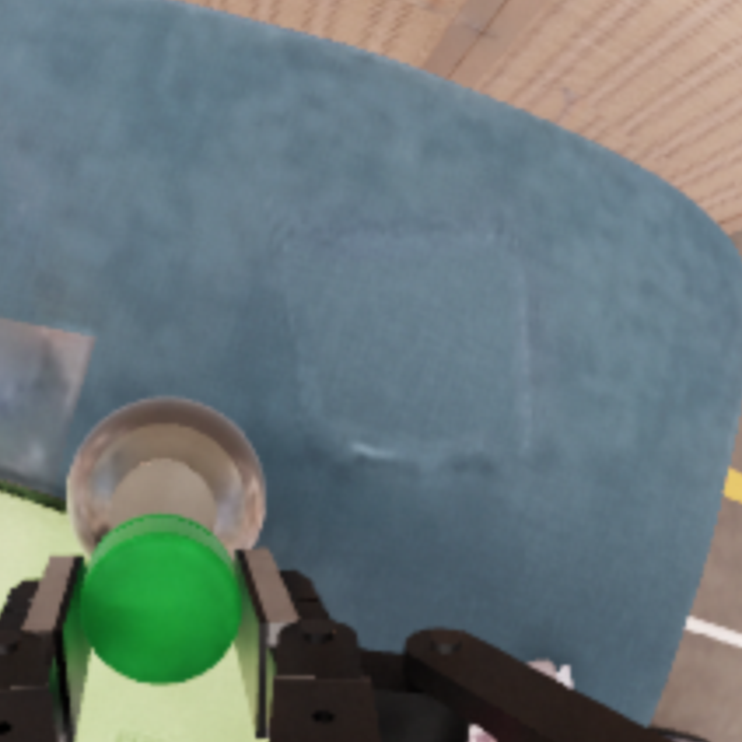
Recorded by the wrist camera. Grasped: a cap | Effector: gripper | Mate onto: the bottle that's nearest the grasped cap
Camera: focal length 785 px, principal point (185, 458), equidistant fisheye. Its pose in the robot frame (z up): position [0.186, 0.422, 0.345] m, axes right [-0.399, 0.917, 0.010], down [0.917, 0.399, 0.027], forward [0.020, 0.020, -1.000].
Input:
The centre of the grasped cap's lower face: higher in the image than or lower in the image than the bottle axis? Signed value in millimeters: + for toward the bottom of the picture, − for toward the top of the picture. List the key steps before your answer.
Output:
Leading end at (160, 585), bottle at (162, 514)
Gap along the axis ≈ 31.0 mm
Pushed straight on, it lands at (163, 561)
Its miss has a component of 47.2 px toward the bottom of the picture
Scale that way ≈ 4.12 px/mm
Offset = 47.2 / 4.12 = 11.5 mm
So: 11.5
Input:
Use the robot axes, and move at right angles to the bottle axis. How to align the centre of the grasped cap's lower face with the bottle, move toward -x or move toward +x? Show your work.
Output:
Move to the right ≈ -0.1 mm, along [-0.40, 0.92, 0.00]
Move toward the bottom of the picture ≈ -11.5 mm, along [0.92, 0.40, 0.00]
x: -0.1 × -0.4 + -11.5 × 0.92 = -10.5 mm
So: -x
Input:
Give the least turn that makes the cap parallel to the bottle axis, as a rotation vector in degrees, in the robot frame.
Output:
[4, -5, 0]
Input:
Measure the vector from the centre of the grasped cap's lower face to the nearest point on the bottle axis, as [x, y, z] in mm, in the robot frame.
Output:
[-10.5, -4.7, 0.0]
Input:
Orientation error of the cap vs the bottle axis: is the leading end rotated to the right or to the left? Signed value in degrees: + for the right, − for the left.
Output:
-1
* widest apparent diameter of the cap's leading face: 151 px
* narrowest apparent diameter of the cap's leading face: 142 px
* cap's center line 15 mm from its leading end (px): (160, 609)
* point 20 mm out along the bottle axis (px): (161, 523)
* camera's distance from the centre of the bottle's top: 18.9 cm
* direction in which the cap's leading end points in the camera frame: [-0.03, -0.13, 0.99]
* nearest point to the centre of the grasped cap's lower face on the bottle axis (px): (160, 529)
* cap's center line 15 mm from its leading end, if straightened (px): (159, 601)
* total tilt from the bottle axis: 6°
